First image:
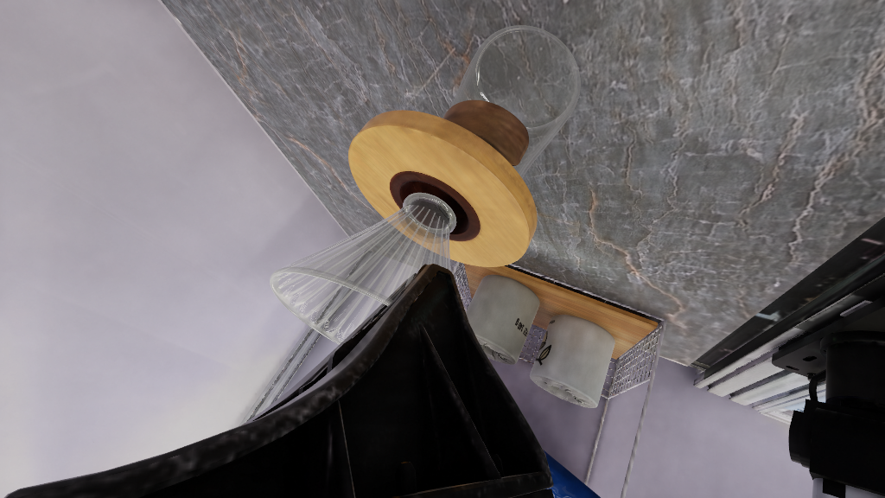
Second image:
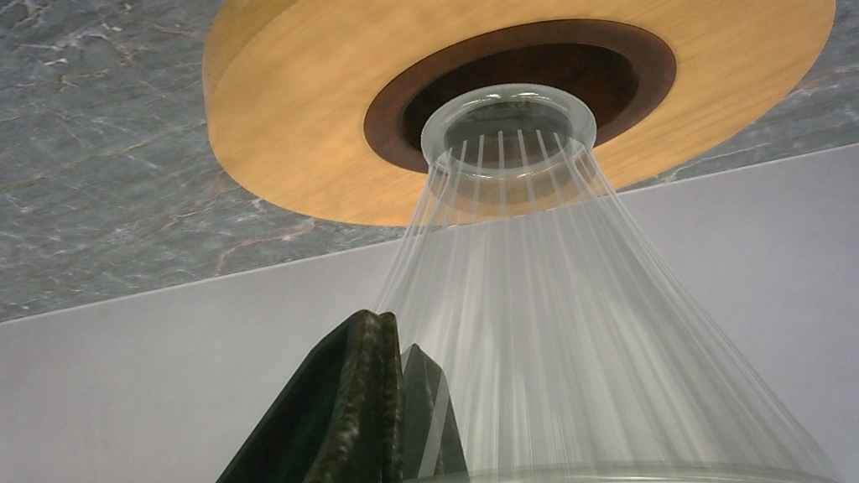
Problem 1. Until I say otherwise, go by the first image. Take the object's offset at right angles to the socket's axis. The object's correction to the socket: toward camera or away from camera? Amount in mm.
Away from camera, 3.7 mm.
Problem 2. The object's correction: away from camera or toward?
Away from the camera.
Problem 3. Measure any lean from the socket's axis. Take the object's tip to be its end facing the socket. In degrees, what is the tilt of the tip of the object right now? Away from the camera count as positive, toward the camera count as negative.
+9°
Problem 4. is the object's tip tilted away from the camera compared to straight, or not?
yes
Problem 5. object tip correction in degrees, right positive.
3
